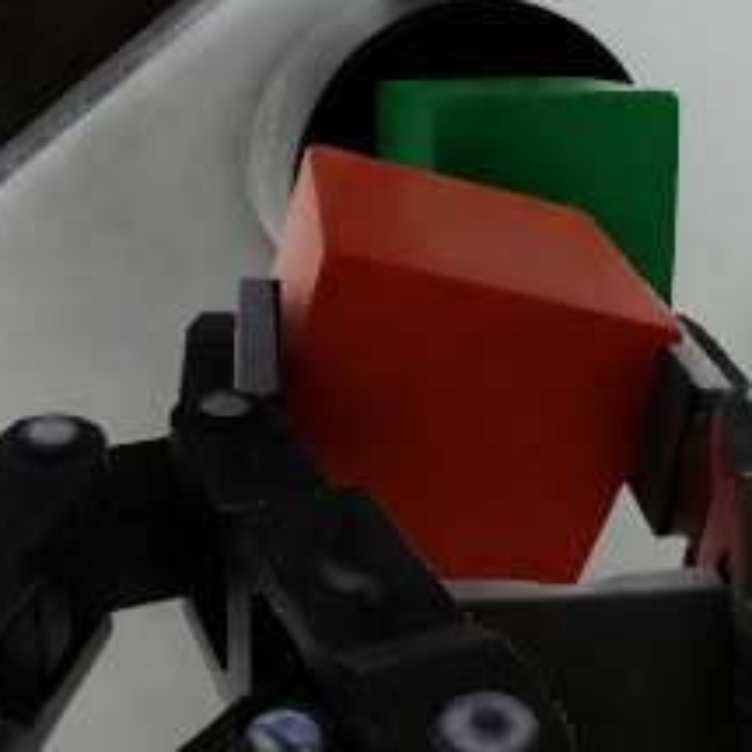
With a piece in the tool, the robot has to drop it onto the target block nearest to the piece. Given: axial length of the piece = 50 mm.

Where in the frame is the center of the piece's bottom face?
[410, 307]
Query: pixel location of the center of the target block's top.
[563, 226]
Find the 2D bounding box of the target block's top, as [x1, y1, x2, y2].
[433, 90, 683, 364]
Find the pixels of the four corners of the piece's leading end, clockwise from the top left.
[307, 140], [587, 210], [497, 452], [236, 398]
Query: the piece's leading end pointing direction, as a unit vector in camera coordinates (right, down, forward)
[0.02, -0.31, 0.95]
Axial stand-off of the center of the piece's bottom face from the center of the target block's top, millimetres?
11 mm
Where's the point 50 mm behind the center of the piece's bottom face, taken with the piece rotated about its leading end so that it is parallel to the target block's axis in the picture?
[504, 406]
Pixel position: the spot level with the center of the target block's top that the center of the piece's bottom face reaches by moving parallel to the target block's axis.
[395, 292]
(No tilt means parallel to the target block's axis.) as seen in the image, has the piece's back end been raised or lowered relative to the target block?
it's been lowered.
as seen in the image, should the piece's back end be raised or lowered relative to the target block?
it should be raised.
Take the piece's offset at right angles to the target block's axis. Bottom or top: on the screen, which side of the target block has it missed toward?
bottom
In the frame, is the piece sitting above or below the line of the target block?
Below
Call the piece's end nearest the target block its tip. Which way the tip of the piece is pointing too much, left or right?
It points too much to the right.
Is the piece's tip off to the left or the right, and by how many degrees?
The right, 7°
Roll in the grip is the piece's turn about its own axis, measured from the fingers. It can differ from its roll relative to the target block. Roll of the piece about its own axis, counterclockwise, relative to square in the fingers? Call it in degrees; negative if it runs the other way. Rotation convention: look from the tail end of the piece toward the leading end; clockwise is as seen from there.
-13
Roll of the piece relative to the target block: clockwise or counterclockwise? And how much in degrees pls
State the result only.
Clockwise, 15 degrees
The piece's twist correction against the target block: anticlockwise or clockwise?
The twist correction is anticlockwise.
